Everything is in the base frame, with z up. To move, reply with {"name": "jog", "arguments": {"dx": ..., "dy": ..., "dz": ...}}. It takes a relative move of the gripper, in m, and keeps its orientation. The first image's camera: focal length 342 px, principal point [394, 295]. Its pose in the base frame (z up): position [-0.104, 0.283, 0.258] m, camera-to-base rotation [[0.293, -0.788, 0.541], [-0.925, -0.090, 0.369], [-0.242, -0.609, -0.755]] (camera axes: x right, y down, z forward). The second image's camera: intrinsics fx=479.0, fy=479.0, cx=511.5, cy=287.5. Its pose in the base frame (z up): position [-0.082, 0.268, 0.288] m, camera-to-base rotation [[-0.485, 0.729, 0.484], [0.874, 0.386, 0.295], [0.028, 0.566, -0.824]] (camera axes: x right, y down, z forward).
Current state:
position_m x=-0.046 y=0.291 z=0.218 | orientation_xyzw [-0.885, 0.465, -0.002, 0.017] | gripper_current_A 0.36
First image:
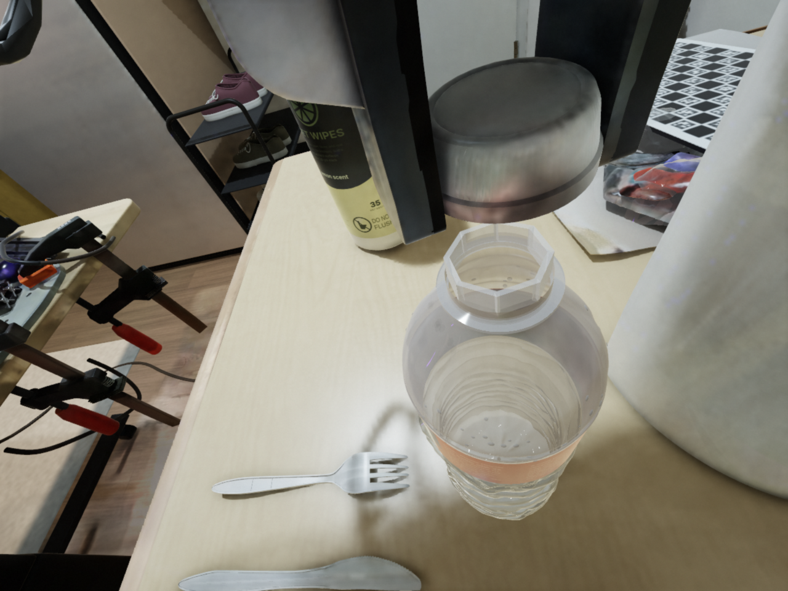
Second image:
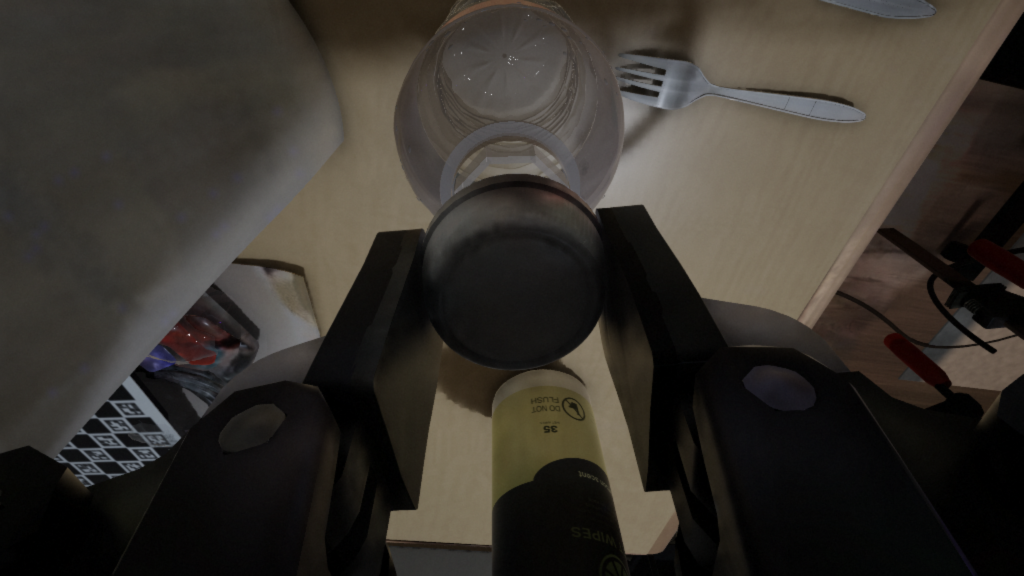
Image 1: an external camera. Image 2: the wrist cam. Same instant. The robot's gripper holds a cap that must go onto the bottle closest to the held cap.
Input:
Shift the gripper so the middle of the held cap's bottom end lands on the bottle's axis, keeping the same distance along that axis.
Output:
{"name": "jog", "arguments": {"dx": 0.002, "dy": 0.002, "dz": 0.000}}
